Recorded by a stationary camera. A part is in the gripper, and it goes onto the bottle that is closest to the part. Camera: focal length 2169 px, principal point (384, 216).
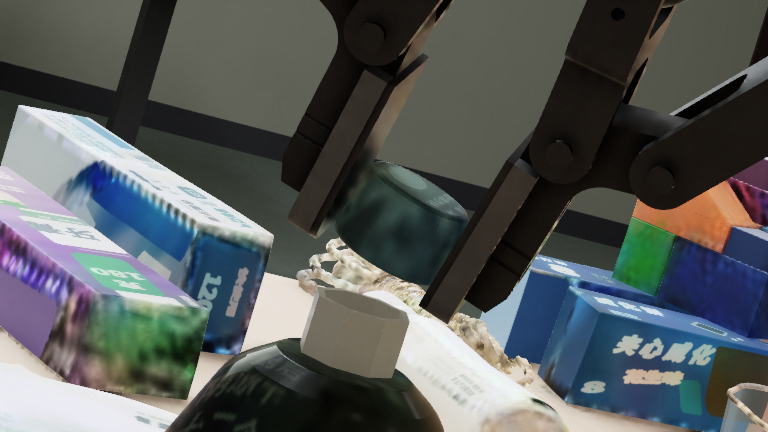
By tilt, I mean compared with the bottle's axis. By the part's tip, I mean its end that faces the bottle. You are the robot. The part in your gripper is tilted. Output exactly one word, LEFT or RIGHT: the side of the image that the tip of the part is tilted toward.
LEFT

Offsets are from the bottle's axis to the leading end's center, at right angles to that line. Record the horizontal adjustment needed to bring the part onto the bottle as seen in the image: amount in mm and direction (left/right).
0.8 mm left

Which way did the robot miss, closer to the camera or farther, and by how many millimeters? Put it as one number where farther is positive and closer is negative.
+6.5 mm

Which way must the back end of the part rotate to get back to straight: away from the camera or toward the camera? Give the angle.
Away from the camera, 3.9°
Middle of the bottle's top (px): (363, 304)
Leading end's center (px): (383, 255)
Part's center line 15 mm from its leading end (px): (420, 191)
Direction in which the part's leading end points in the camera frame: [-0.49, 0.84, 0.22]
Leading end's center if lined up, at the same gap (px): (377, 259)
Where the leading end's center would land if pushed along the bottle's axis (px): (369, 299)
